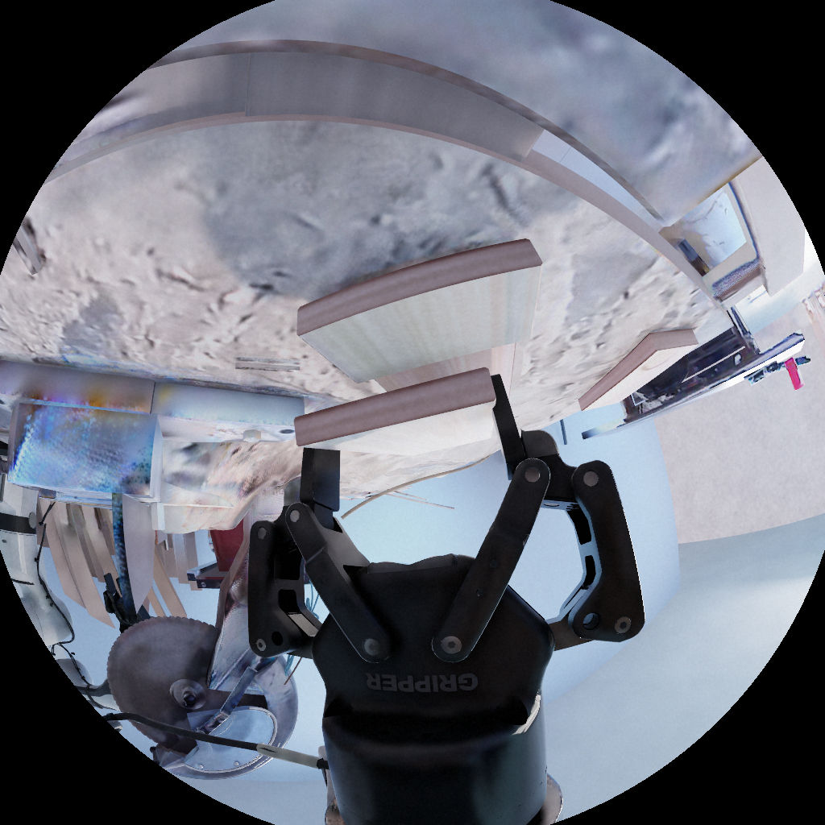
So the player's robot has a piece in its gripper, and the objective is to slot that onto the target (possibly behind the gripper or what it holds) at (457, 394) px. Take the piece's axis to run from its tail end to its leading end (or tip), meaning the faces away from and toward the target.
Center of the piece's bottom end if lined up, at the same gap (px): [462, 418]
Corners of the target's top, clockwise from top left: [345, 355], [521, 307], [507, 413], [428, 431]
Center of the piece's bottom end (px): [429, 423]
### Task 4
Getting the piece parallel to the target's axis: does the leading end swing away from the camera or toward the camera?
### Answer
Away
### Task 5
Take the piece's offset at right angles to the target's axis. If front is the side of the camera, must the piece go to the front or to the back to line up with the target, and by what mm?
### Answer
To the back, 5.3 mm.
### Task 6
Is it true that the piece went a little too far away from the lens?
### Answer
No
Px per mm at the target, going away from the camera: 0.5
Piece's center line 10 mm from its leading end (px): [432, 438]
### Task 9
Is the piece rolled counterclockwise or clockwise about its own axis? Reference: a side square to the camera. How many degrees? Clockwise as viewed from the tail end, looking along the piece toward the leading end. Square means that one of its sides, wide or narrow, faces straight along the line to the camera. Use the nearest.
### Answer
10° counterclockwise
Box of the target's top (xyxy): [345, 307, 521, 431]
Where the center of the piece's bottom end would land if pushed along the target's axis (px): [424, 398]
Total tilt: 6°
